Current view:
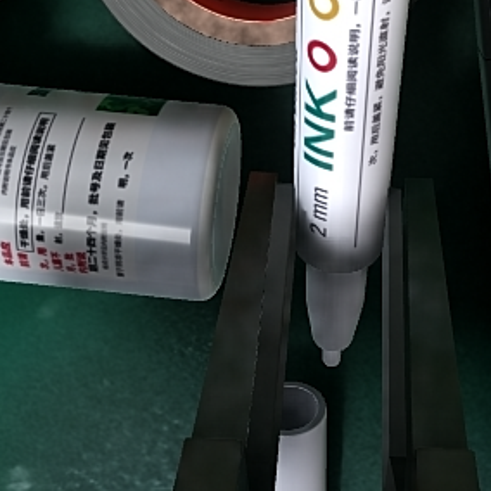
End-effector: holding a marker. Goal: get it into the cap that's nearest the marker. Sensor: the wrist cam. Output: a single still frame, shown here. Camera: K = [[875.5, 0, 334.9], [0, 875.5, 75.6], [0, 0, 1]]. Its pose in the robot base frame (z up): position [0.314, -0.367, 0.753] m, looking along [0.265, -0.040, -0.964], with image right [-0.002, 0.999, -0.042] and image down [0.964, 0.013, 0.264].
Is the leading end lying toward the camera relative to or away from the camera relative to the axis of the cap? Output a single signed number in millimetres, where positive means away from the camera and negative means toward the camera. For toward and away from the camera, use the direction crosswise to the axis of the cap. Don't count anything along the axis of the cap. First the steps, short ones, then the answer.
Leading end at (331, 363), cap at (288, 407)
Gap along the axis ≈ 16.2 mm
Pushed straight in, it lands at (331, 429)
Its miss has a component of 23.0 px toward the camera
Scale that way ≈ 3.92 px/mm
Offset = 23.0 / 3.92 = 5.9 mm
Answer: -5.9
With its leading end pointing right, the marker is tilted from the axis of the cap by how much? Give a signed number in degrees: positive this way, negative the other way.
-2
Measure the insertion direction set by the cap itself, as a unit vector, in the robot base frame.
[0.99, 0.00, -0.15]
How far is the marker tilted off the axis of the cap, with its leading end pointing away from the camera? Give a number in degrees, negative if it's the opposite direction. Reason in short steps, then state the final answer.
If it were straight, the marker would be seen about 48° from end-on
It's seen about 36° from end-on
Its tail end leans 48 - 36 = 12° toward the camera, so its leading end points away from the camera
Answer: 12
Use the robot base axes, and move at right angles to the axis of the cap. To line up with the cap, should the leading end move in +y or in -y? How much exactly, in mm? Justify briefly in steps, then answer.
Move right ≈ -8.2 mm, along [-0.01, 1.00, -0.08]
Move away from the camera ≈ 5.9 mm, along [-0.15, -0.08, -0.99]
y: -8.2 × 1.0 + 5.9 × -0.08 = -8.7 mm
Answer: 8.7 mm -y
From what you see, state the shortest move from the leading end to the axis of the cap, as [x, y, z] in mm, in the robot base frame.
[-0.8, -8.7, -5.1]
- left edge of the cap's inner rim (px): (260, 408)
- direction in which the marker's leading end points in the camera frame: [-0.04, 0.81, 0.59]
